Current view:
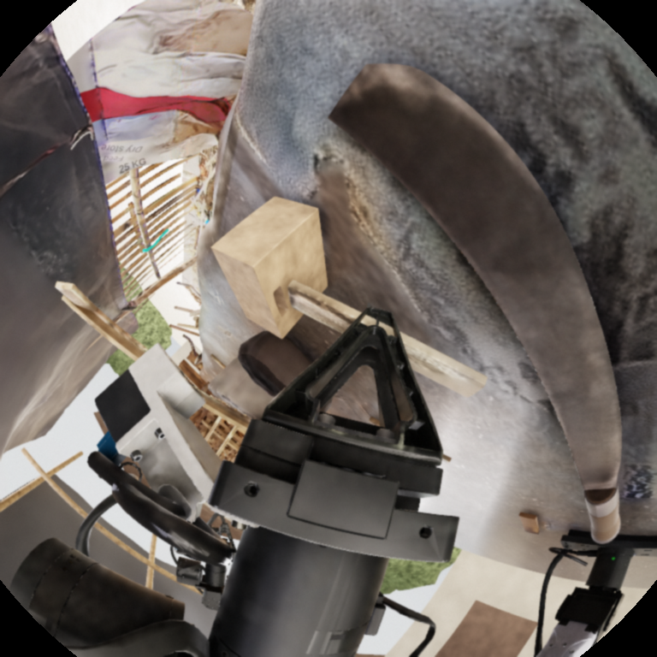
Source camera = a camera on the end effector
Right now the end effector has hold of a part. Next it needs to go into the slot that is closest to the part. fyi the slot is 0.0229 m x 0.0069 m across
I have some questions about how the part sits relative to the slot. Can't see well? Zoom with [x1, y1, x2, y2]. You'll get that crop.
[220, 240, 350, 370]
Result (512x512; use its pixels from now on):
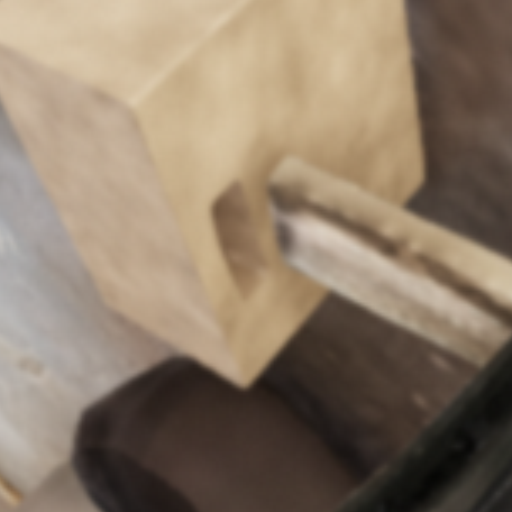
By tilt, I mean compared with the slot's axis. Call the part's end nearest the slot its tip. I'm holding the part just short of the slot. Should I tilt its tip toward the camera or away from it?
Away from the camera.
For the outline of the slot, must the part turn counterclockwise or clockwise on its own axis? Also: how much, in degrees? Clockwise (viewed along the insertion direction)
Clockwise, 1°
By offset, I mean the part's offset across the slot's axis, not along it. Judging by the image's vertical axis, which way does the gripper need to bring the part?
Down
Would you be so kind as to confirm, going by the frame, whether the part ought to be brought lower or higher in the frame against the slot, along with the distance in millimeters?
Lower, 6.8 mm
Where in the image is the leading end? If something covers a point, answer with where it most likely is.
(285, 213)
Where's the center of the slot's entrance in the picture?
(240, 243)
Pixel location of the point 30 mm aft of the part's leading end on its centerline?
(469, 304)
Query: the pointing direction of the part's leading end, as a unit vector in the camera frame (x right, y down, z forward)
[-0.86, -0.44, 0.25]
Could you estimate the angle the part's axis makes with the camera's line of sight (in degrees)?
66°
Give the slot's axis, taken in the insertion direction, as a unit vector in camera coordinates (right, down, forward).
[-0.82, -0.44, 0.36]
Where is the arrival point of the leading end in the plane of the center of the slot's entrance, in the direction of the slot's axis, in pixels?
(262, 202)
